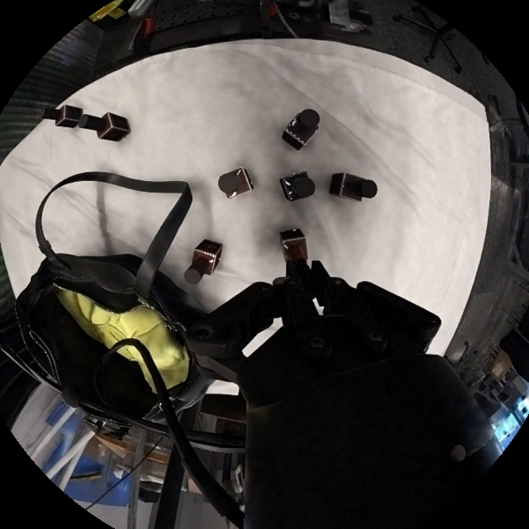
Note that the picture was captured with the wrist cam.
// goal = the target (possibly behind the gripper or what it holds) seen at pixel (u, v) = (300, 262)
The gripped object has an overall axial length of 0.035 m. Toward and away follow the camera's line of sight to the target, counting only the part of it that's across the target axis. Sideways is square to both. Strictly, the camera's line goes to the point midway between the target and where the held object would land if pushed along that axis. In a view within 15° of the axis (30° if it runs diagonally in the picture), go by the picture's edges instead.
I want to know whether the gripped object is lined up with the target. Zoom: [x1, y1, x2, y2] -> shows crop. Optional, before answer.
[260, 220, 360, 320]
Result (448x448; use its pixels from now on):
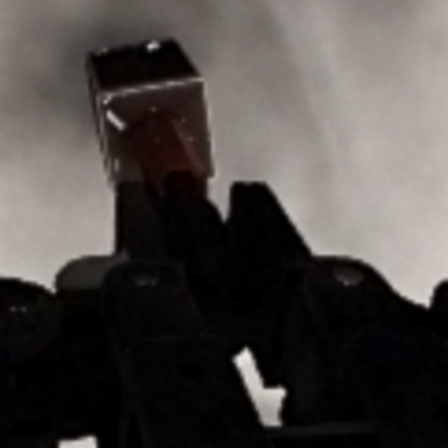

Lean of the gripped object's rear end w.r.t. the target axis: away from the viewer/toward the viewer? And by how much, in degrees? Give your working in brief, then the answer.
Leading end at (181, 231)
30 mm back along its center line: (207, 307)
If it were straight, that would be at (208, 305)
The difference has a component of 1.8 px away from the viewer
At about 5.18 px/mm, that's 1.8 / 5.18 = 0.3 mm
Its rear end leans asin(0.3 / 30) = 1° that way, so its leading end points toward the viewer
So: away, 1°

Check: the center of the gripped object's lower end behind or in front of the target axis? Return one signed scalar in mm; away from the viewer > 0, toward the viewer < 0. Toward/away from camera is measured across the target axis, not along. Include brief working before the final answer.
Leading end at (181, 231), target at (180, 191)
Gap along the axis ≈ 11.6 mm
Pushed straight on, it lands at (173, 208)
Its miss has a component of 13.1 px away from the viewer
Scale that way ≈ 4.47 px/mm
Offset = 13.1 / 4.47 = 2.9 mm
So: 2.9
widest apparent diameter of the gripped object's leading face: 87 px
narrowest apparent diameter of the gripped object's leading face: 77 px
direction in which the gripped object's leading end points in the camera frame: [0.01, -0.39, 0.92]
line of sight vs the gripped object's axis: 27°
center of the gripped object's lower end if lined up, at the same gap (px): (189, 213)
